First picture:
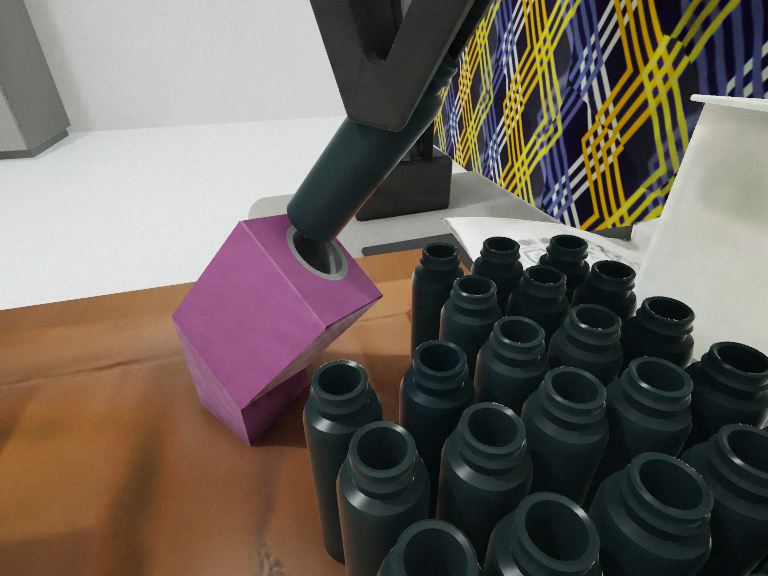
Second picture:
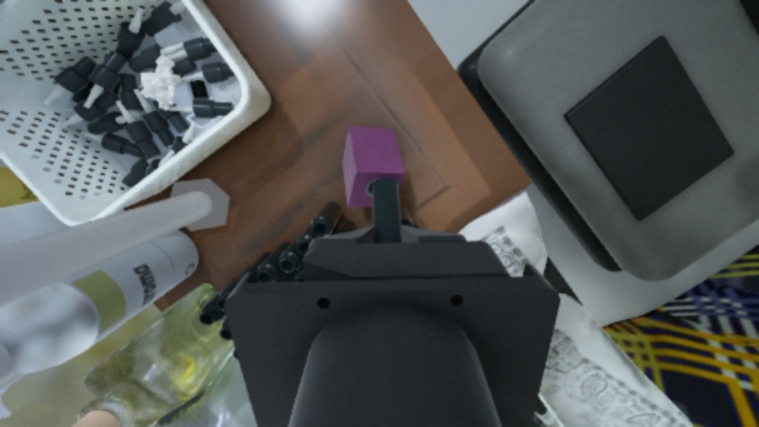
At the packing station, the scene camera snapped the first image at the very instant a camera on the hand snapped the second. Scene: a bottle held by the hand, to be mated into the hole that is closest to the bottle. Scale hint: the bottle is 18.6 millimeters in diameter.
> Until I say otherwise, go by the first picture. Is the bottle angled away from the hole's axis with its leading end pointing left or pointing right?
Right

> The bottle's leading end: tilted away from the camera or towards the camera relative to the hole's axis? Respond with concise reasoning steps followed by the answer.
If it were straight, the bottle would be seen about 60° from end-on
It's seen about 53° from end-on
Its tail end leans 60 - 53 = 7° towards the camera, so its leading end points away from the camera
Final answer: Away

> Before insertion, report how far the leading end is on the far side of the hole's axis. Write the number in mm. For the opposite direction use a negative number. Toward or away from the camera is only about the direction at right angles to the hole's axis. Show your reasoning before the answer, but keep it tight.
The first picture: leading end at (312, 221), hole at (318, 251)
The second picture: leading end at (385, 185), hole at (380, 188)
Let g be the gap along the axis, d the offset away from the first picture's camera, and s the offset to the right in the first picture
s ≈ -7.9 mm
In the first picture it looks 5.9 mm out along the axis: 0.85 g + 0.53 d + 0.02 s = 5.9
In the second picture it looks 3.6 mm across the axis (right is positive): 1.0 d - 0.02 s = 3.6
Solving: g = 5.0 mm, d = 3.4 mm
Final answer: 3.4

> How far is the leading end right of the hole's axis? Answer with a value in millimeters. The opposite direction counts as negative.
-7.9
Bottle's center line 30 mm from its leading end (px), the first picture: (361, 154)
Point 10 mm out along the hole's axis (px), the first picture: (336, 231)
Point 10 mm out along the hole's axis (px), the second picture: (382, 198)
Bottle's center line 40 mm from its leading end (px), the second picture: (387, 231)
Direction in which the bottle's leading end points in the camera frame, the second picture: [-0.02, -0.79, 0.61]
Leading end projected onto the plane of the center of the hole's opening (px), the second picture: (384, 180)
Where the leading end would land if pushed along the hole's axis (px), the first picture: (303, 231)

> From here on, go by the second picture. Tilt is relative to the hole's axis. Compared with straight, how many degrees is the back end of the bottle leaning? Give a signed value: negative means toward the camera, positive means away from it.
-2°
